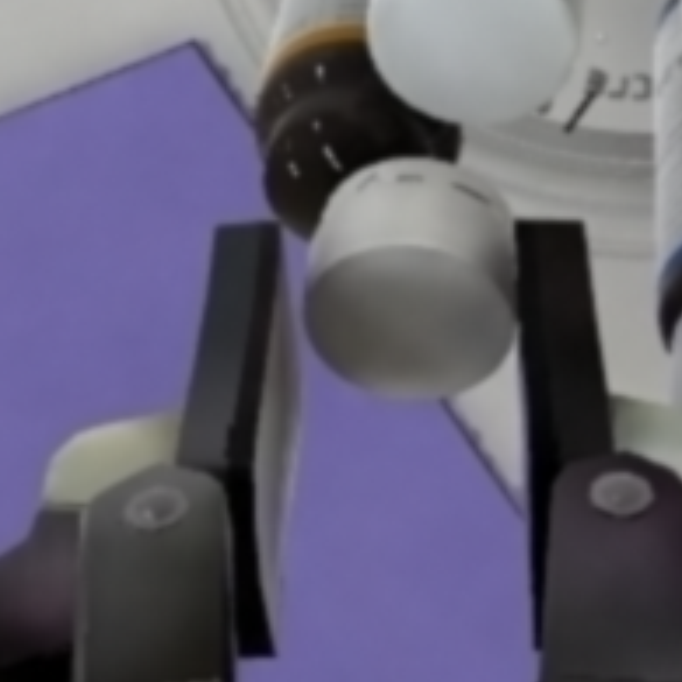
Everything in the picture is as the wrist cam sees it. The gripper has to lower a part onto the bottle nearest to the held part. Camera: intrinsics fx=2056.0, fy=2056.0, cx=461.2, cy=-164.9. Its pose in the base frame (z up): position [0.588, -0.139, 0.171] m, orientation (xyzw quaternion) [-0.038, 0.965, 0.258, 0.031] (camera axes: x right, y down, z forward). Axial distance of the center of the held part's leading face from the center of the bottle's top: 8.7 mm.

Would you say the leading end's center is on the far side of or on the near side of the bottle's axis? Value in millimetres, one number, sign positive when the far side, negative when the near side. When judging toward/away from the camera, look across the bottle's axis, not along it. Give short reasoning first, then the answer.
Leading end at x=419, y=233, bottle at x=346, y=188
Gap along the axis ≈ 8.7 mm
Pushed straight on, it lands at x=427, y=180
Its miss has a component of 21.9 px to the near side
Scale that way ≈ 7.16 px/mm
Offset = 21.9 / 7.16 = 3.1 mm
=> -3.1
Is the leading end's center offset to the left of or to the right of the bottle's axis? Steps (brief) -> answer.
Leading end at x=419, y=233, bottle at x=346, y=188
Gap along the axis ≈ 8.7 mm
Pushed straight on, it lands at x=427, y=180
Its miss has a component of 79.2 px right
Scale that way ≈ 9.21 px/mm
Offset = 79.2 / 9.21 = 8.6 mm
=> right
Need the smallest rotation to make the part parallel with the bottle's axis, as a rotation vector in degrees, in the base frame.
[1, 1, 0]
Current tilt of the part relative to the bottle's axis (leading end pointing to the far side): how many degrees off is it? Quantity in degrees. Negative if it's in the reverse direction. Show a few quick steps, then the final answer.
If it were straight, the part would be seen about 41° from end-on
It's seen about 42° from end-on
Its rear end leans 42 - 41 = 1° to the far side, so its leading end points to the near side
=> -1
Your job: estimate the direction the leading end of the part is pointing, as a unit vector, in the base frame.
[0.01, -0.02, -1.00]
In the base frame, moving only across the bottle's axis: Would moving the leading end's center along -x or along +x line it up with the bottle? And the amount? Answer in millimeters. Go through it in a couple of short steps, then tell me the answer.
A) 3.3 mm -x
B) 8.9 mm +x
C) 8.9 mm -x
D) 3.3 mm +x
Move right ≈ -8.6 mm, along [-1.00, 0.10, 0.00]
Move to the far side ≈ 3.1 mm, along [0.10, 1.00, 0.00]
x: -8.6 × -1.0 + 3.1 × 0.1 = 8.9 mm
=> B
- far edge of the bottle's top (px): x=335, y=251
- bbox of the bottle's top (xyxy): [263, 121, 428, 252]
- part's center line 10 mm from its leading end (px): x=411, y=301
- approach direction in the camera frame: [0.08, -0.50, 0.87]
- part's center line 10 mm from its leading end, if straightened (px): x=410, y=299
